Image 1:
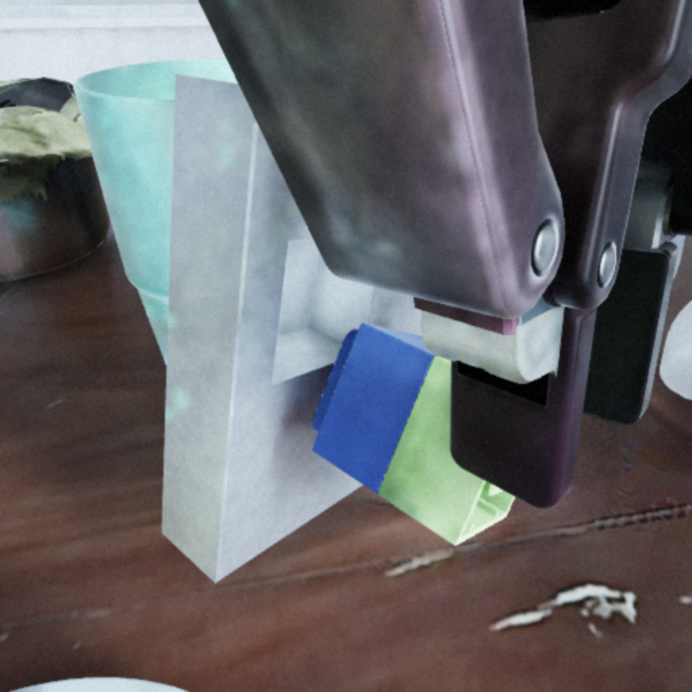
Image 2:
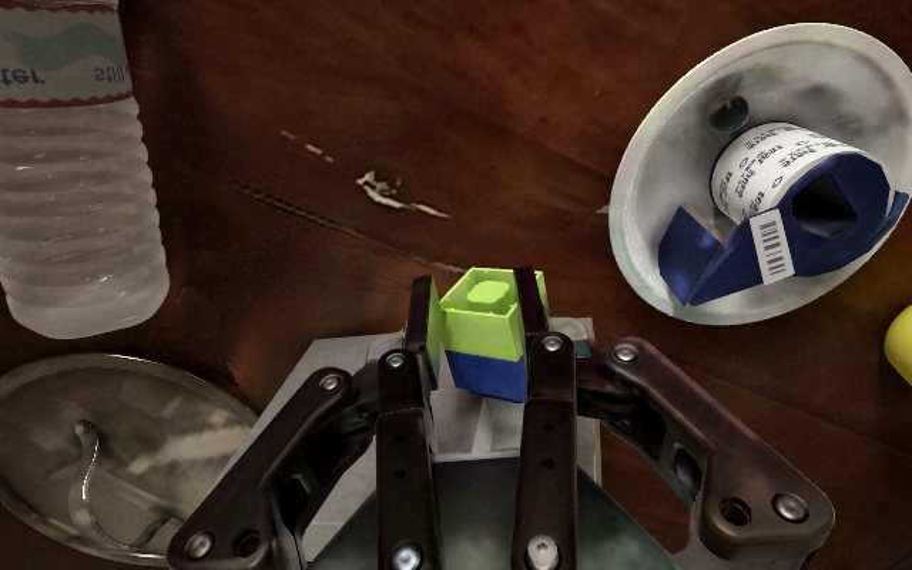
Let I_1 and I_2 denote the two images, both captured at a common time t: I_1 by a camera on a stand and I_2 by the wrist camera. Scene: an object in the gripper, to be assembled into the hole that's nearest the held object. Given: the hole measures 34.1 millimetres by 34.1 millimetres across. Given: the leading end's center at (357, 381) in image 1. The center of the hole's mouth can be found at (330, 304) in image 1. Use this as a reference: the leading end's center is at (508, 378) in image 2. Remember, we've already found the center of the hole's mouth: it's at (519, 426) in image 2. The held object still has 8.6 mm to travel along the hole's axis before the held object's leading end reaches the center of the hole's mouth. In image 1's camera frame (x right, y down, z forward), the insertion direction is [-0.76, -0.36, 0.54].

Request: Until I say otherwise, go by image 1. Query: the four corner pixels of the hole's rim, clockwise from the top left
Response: (288, 240), (383, 231), (361, 352), (271, 385)
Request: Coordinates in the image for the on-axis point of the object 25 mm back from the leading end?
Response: (441, 426)
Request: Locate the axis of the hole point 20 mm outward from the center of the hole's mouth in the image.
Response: (397, 333)
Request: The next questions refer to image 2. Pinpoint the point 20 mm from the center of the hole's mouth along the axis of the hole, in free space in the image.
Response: (509, 387)
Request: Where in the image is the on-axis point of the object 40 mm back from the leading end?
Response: (489, 296)
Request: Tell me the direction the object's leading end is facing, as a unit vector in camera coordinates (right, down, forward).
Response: [0.23, 0.86, 0.46]
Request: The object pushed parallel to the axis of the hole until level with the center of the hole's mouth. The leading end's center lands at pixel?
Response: (512, 393)
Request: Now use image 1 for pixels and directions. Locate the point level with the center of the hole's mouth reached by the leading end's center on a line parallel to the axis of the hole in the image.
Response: (332, 368)
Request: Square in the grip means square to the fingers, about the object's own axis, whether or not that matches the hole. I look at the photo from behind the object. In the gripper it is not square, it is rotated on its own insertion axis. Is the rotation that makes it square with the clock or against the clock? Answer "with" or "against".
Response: against
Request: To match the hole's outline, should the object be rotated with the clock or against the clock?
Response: against
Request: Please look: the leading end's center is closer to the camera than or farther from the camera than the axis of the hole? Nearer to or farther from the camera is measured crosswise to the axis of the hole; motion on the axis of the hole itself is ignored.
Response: Farther
